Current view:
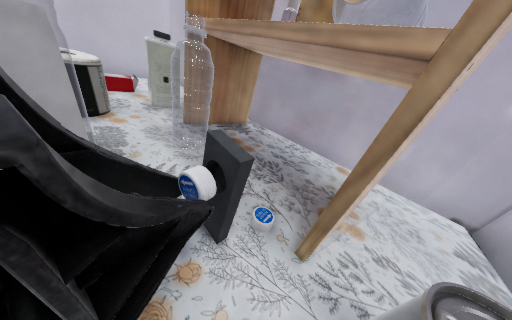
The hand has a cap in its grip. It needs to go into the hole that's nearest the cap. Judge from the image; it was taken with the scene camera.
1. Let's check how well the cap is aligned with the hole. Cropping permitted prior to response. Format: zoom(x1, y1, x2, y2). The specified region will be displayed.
zoom(140, 140, 240, 240)
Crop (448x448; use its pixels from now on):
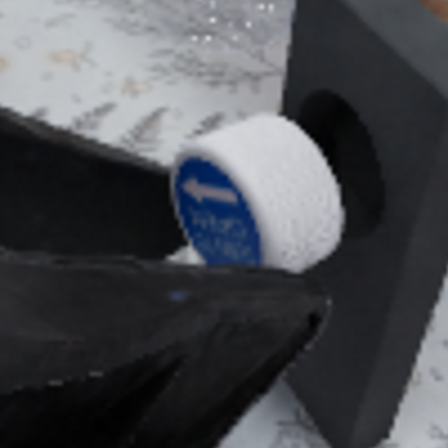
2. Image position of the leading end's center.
[289, 186]
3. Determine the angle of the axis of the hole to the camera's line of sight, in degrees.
61.8
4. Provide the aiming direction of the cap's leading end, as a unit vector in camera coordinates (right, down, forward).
[0.56, -0.30, 0.77]
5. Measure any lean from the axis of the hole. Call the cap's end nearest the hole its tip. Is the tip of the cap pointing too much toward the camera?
No
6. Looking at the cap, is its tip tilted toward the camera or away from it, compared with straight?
away
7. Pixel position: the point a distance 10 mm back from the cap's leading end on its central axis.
[244, 209]
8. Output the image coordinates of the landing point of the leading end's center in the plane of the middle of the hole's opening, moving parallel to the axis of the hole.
[334, 171]
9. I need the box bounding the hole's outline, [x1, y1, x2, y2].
[295, 90, 383, 240]
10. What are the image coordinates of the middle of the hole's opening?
[336, 166]
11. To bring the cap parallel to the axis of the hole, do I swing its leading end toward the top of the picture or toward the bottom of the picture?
down
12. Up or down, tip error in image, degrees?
Up 6.8°
